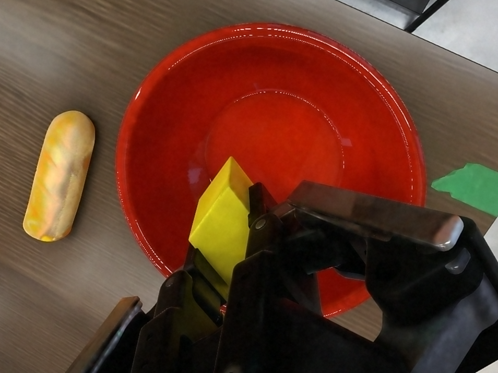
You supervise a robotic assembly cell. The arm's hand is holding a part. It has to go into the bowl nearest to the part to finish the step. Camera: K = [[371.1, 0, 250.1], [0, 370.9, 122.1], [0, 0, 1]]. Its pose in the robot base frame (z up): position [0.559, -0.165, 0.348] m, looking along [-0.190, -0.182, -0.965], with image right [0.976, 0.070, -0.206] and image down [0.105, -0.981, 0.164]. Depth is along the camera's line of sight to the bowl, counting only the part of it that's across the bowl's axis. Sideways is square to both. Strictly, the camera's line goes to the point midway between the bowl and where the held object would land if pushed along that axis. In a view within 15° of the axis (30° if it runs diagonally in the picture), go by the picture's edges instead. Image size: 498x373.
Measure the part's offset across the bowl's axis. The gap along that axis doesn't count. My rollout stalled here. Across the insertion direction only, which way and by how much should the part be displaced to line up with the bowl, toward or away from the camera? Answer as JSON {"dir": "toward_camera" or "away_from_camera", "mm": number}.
{"dir": "toward_camera", "mm": 12.1}
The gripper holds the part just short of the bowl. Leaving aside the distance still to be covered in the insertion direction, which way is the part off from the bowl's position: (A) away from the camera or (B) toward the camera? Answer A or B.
A
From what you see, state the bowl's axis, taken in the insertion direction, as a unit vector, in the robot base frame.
[0.00, 0.00, -1.00]
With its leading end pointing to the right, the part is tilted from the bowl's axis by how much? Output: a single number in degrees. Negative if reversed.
-13
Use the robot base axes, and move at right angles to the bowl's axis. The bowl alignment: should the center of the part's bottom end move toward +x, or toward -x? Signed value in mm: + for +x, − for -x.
7.0
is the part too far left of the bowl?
yes
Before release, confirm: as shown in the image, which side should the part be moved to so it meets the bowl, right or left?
Right
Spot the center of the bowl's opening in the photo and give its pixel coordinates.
(256,185)
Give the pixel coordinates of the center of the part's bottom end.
(238,207)
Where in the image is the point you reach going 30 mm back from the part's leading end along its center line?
(237,240)
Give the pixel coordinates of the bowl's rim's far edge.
(192,291)
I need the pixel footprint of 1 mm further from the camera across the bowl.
1.8
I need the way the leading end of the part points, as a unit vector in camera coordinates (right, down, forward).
[-0.01, -0.24, 0.97]
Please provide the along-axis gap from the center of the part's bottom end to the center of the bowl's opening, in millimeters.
6.8 mm
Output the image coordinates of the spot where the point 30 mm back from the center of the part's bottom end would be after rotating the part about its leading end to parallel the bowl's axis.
(221,235)
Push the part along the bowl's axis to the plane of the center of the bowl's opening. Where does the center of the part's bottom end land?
(241,202)
